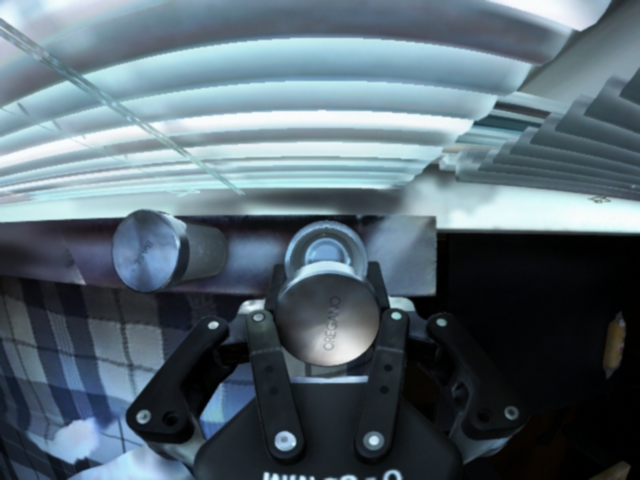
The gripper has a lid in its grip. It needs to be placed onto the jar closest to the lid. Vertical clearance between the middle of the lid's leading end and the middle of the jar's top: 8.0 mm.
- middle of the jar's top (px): (326, 264)
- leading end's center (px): (327, 309)
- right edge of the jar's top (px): (368, 264)
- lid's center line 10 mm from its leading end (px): (327, 319)
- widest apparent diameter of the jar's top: 84 px
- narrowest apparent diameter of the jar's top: 82 px
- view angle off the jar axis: 3°
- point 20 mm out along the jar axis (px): (326, 266)
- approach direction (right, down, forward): [0.02, 0.03, 1.00]
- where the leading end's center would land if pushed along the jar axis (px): (327, 305)
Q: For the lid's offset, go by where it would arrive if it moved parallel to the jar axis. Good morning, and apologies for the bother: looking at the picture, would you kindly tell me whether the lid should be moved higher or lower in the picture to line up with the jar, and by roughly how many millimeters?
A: Higher, by 19.5 mm
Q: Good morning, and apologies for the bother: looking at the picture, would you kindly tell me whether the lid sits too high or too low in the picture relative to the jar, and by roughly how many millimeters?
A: Too low, by 19.5 mm
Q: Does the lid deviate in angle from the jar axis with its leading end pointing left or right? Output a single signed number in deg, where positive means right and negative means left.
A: -1
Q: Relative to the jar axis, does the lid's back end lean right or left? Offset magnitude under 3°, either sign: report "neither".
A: neither
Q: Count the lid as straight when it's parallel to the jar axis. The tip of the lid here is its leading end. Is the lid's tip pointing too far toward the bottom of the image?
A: No
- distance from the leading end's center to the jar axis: 19.5 mm
